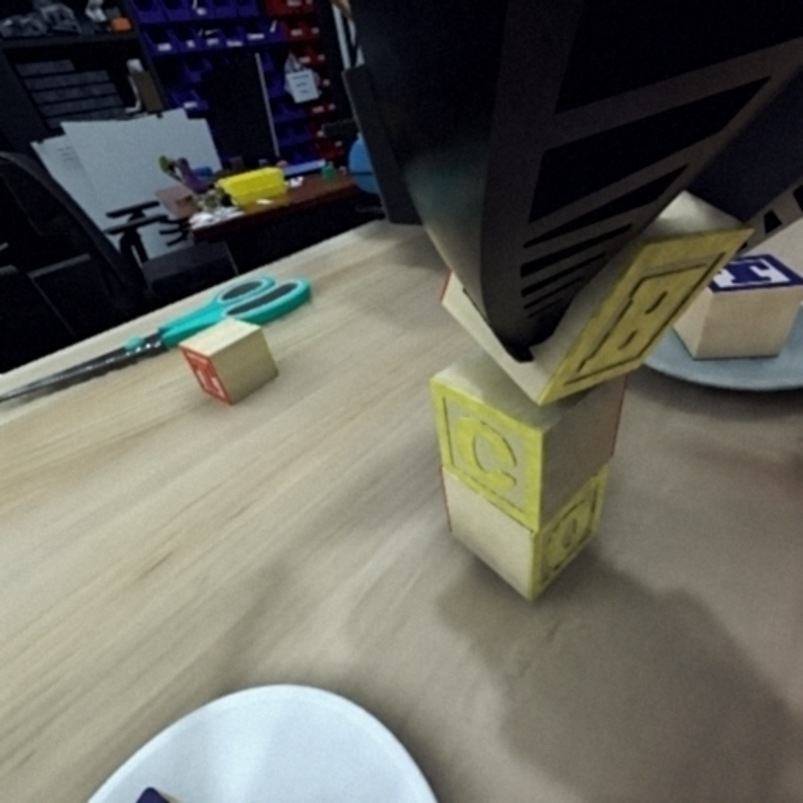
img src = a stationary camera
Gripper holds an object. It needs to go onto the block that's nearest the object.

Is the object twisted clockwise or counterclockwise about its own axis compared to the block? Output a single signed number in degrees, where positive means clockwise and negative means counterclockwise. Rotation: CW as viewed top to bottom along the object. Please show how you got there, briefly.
Across its bottom, its midline runs from (492, 291) to (592, 385)
Matched to the block, that would run from (484, 293) to (600, 381)
So it's rolled about 9° clockwise
Answer: 9

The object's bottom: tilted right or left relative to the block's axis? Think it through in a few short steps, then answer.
Bottom at (537, 334)
10 mm back along its center line: (561, 291)
If it were straight, that would be at (539, 286)
The difference has a component of 22.3 px right
At about 5.75 px/mm, that's 22.3 / 5.75 = 3.9 mm
Its top leans asin(3.9 / 10) = 23° that way, so its bottom points left
Answer: Left

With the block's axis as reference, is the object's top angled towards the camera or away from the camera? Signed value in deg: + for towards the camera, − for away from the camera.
6

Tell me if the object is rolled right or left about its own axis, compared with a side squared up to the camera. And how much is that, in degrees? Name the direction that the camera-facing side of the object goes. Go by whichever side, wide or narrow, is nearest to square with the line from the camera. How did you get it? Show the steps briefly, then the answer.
Across its bottom, its midline runs from (492, 291) to (592, 385)
Square to the camera, that would run from (471, 302) to (609, 368)
So it's rolled about 30° left
Answer: Left, 30°

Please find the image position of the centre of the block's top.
(526, 367)

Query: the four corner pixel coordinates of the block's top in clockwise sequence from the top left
(431, 377), (516, 323), (629, 357), (541, 432)

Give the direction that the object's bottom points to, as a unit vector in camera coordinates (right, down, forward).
[-0.20, 0.66, 0.72]

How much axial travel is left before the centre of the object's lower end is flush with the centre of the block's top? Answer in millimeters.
8.1 mm

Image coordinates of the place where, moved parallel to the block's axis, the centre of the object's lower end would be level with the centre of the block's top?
(536, 368)
